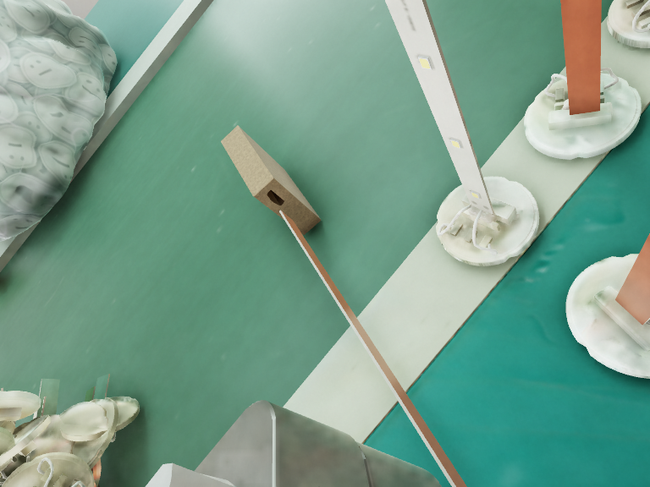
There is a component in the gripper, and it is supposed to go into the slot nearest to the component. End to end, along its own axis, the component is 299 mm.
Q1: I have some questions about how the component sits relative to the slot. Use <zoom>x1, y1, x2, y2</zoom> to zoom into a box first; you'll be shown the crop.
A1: <zoom>230, 170, 350, 290</zoom>
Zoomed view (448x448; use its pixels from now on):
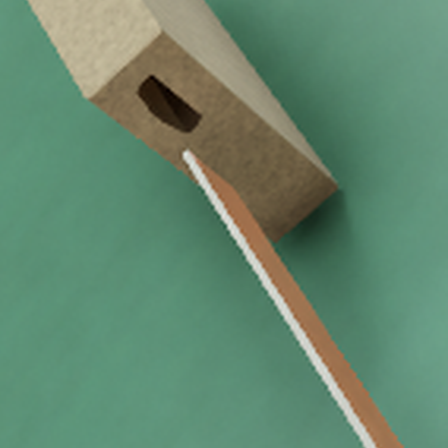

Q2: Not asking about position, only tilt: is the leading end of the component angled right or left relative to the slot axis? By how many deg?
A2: Right, 1°

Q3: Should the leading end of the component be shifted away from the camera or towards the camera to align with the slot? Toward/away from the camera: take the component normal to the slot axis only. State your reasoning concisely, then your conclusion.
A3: Leading end at [208, 171], slot at [167, 107]
Gap along the axis ≈ 17.1 mm
Pushed straight in, it lands at [157, 93]
Its miss has a component of 17.2 px towards the camera
Scale that way ≈ 5.5 px/mm
Offset = 17.2 / 5.5 = 3.1 mm
So: Away

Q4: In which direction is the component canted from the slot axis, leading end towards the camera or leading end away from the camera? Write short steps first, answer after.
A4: If it were straight, the component would be seen about 46° from end-on
It's seen about 42° from end-on
Its tail end leans 46 - 42 = 4° towards the camera, so its leading end points away from the camera
So: Away

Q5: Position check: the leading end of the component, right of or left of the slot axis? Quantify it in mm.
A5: Left, 0.1 mm
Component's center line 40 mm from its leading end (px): [335, 382]
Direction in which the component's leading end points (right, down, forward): [-0.41, -0.62, 0.67]
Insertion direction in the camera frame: [-0.46, -0.65, 0.60]
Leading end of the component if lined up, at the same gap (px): [218, 185]
